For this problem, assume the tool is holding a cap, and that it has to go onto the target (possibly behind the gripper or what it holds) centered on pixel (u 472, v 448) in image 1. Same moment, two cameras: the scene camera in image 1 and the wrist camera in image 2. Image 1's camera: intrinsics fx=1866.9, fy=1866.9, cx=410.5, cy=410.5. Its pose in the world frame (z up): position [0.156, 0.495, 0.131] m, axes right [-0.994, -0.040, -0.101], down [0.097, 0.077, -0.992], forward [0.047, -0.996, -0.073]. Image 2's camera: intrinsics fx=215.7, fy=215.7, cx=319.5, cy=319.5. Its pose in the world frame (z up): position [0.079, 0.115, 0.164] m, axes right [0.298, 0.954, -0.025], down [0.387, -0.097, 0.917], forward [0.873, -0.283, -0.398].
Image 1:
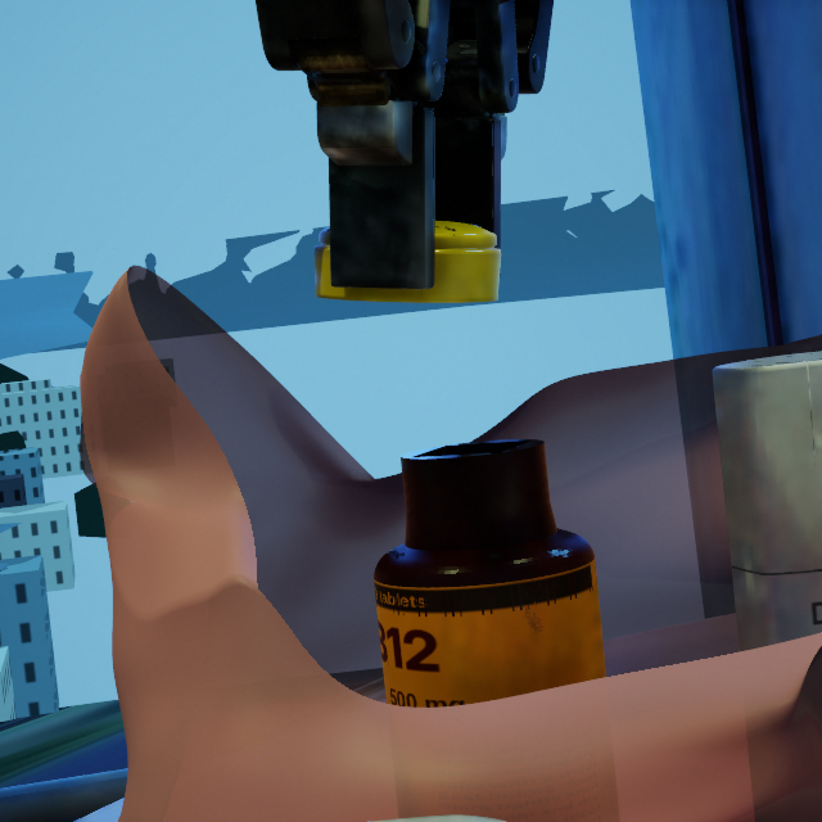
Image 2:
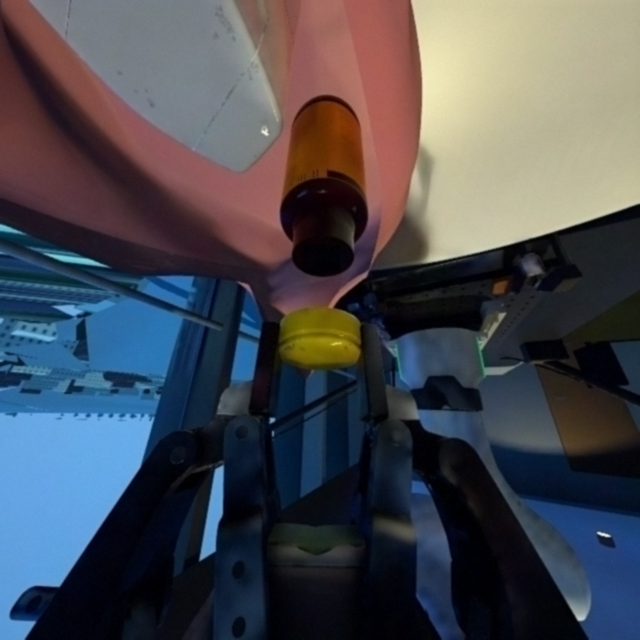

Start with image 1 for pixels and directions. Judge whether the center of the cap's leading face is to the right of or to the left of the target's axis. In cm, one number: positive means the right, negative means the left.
-1.1
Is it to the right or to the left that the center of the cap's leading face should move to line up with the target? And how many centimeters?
right, 1.1 cm
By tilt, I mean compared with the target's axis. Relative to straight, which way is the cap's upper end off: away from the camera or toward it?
Its upper end is off toward the camera.
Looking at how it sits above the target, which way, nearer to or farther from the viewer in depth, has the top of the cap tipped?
Toward the viewer
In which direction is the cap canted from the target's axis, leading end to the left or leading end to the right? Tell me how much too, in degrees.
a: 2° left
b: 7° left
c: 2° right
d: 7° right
b
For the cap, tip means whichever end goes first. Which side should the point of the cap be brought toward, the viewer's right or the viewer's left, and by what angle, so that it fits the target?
The viewer's right, 7°
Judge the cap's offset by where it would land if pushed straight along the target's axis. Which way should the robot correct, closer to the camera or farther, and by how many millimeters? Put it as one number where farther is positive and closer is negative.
-4 mm
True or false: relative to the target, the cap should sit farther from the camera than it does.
False
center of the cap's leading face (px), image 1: (406, 297)
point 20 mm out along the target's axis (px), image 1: (463, 358)
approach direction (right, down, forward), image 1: [0.10, 0.99, 0.07]
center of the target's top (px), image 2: (322, 258)
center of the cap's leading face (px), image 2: (320, 329)
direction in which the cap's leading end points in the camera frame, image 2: [0.03, -0.86, 0.51]
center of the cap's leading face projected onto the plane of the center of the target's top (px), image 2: (322, 272)
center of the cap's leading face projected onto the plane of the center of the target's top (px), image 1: (422, 452)
